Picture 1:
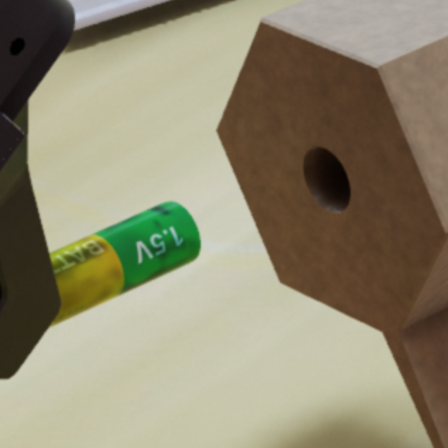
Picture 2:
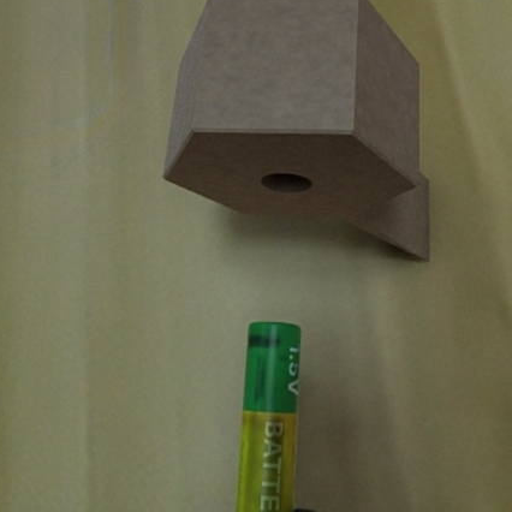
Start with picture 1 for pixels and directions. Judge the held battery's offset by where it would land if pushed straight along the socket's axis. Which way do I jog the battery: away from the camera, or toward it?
away
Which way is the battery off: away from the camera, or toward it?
toward
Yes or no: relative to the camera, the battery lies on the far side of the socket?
No
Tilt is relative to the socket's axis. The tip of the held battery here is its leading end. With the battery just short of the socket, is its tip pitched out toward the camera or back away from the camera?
Back away from the camera
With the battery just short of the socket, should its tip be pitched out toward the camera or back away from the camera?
Out toward the camera
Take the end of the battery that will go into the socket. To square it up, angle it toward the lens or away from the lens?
Toward the lens
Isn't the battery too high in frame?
Yes
